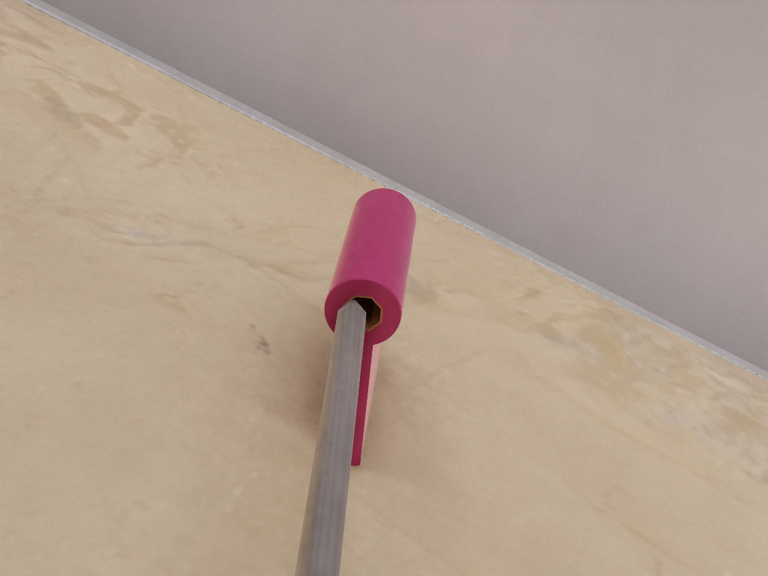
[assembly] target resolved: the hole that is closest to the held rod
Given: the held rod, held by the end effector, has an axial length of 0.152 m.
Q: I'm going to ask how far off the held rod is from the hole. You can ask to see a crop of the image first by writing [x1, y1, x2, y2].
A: [280, 260, 410, 390]
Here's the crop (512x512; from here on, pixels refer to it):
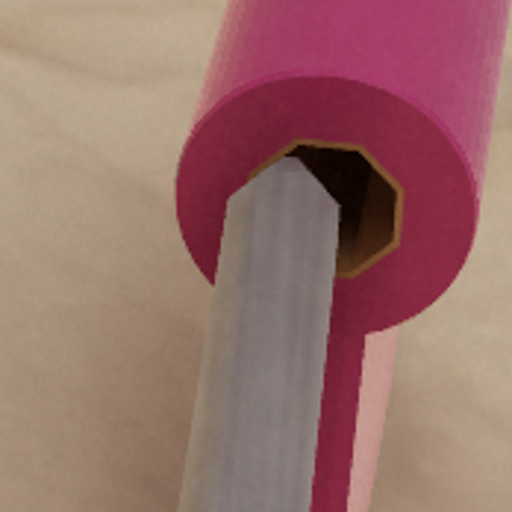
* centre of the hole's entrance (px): [324, 209]
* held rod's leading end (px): [289, 169]
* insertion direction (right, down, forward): [0.09, -0.48, 0.87]
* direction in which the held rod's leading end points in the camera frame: [0.03, -0.46, 0.89]
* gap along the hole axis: 3.2 mm
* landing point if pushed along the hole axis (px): [296, 140]
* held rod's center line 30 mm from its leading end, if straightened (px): [212, 480]

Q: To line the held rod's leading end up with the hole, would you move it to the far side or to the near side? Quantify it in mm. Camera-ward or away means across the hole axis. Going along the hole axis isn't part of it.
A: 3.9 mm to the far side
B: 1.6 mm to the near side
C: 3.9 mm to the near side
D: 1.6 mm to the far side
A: A

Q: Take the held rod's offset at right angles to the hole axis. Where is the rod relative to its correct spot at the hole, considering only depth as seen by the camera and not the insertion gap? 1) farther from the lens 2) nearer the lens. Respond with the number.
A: 2

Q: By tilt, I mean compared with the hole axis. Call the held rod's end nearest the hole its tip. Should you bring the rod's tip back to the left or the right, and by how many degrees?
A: The right, 3.1°

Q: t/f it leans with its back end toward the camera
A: true

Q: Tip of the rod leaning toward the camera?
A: No

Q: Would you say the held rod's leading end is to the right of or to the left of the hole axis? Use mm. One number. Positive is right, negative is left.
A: -2.4

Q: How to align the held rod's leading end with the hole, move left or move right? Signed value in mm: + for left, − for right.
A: -2.4
